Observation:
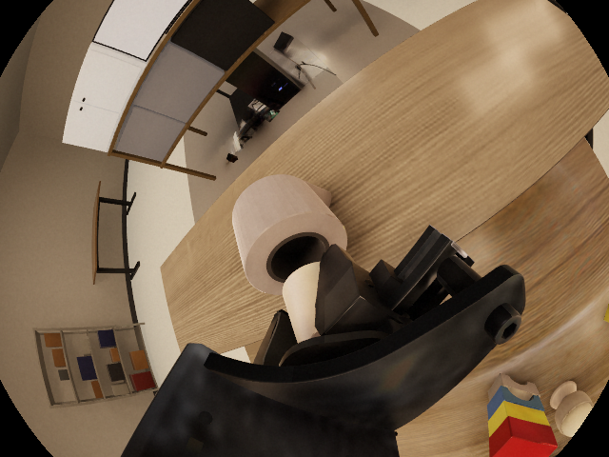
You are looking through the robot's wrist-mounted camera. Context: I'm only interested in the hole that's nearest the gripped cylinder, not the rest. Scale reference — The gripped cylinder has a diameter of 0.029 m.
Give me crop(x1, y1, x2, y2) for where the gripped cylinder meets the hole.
crop(220, 240, 370, 390)
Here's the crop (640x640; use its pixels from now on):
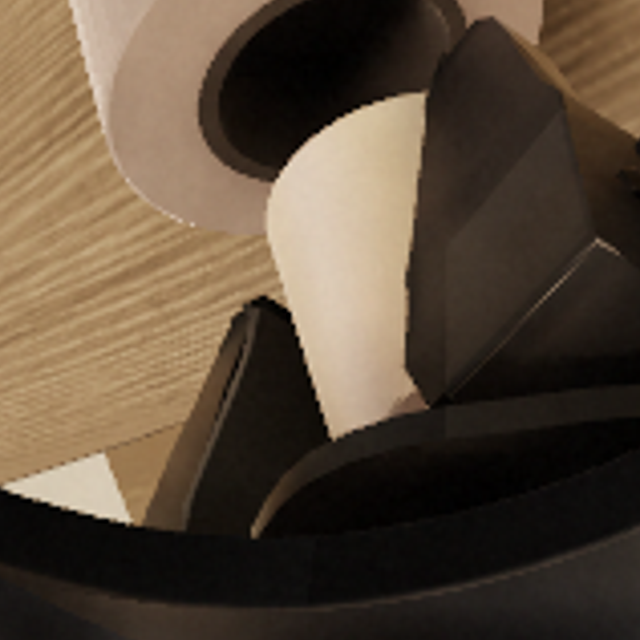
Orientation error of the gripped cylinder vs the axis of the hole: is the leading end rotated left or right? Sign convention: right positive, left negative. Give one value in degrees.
3
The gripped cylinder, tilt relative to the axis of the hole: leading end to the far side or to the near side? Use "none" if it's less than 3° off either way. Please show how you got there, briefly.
If it were straight, the gripped cylinder would be seen about 56° from end-on
It's seen about 50° from end-on
Its back end leans 56 - 50 = 6° to the near side, so its leading end points to the far side
=> Far side
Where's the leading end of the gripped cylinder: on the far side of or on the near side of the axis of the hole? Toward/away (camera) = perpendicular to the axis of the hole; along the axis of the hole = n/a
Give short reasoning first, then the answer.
Leading end at (398, 194), hole at (338, 84)
Gap along the axis ≈ 19.9 mm
Pushed straight in, it lands at (332, 72)
Its miss has a component of 13.4 px to the near side
Scale that way ≈ 5.53 px/mm
Offset = 13.4 / 5.53 = 2.4 mm
=> Near side
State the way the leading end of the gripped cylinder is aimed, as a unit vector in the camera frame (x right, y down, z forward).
[-0.28, -0.52, 0.81]
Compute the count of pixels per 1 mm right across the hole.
8.3
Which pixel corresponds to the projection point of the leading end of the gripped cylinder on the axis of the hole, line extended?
(404, 206)
